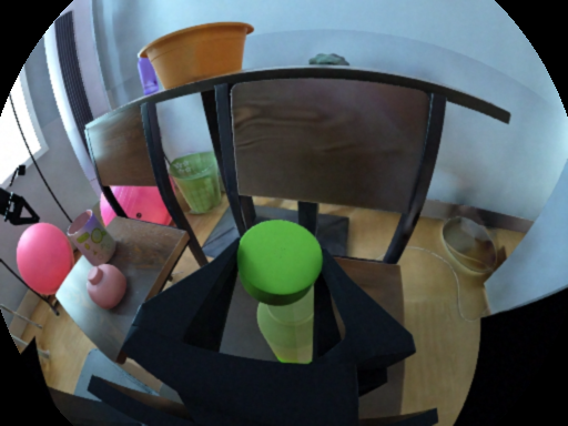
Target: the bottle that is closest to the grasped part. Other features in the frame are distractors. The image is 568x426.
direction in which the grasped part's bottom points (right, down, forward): [-0.11, 0.66, 0.75]
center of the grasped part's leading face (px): (277, 270)
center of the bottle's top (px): (291, 297)
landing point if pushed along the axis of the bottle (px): (282, 296)
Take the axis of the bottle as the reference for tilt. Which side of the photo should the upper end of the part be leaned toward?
The left.
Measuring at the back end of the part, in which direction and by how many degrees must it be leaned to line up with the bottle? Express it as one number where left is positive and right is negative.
+9.7°
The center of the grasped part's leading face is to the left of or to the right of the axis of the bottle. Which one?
left
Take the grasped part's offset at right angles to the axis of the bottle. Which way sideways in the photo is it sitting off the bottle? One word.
left
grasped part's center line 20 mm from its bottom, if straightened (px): (273, 250)
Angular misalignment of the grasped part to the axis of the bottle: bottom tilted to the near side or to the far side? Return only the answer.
far side
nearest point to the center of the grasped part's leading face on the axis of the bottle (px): (289, 271)
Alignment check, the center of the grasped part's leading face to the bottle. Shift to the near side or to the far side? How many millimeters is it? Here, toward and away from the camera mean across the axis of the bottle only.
near side, 2.1 mm
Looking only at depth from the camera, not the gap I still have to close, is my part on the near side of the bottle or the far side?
It's on the far side.
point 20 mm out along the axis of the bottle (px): (290, 286)
